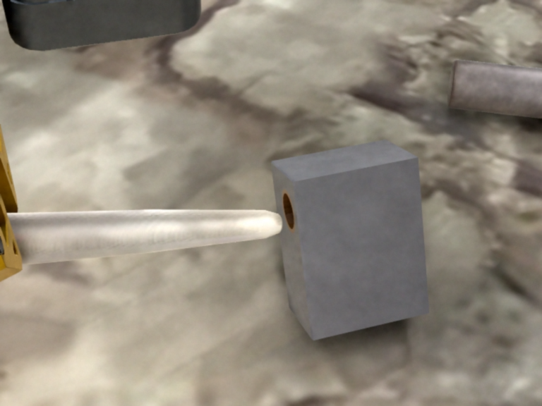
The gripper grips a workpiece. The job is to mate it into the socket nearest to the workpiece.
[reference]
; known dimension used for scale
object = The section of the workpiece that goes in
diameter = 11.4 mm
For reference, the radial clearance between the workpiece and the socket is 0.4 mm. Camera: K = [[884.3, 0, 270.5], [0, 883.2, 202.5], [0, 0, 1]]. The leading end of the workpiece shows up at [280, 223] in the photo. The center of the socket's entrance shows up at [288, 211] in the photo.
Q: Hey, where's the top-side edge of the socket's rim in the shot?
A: [284, 193]
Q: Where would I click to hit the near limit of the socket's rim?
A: [292, 210]
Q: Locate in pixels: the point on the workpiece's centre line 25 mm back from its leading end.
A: [205, 227]
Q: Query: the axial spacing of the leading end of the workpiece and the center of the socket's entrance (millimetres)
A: 5 mm
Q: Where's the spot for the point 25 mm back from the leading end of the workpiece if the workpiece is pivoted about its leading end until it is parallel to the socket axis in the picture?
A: [205, 238]
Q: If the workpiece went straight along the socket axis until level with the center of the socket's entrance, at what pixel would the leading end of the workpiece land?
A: [294, 220]
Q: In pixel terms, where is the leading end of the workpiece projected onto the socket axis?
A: [274, 213]
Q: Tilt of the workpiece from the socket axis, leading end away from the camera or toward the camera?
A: Away
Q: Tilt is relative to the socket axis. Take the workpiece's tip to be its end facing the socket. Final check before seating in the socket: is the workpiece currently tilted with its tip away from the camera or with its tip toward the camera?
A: It is tilted with its tip 6° away from the camera.
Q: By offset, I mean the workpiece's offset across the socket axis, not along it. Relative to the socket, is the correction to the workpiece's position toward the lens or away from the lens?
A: Away from the lens
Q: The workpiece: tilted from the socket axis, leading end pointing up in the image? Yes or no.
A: No
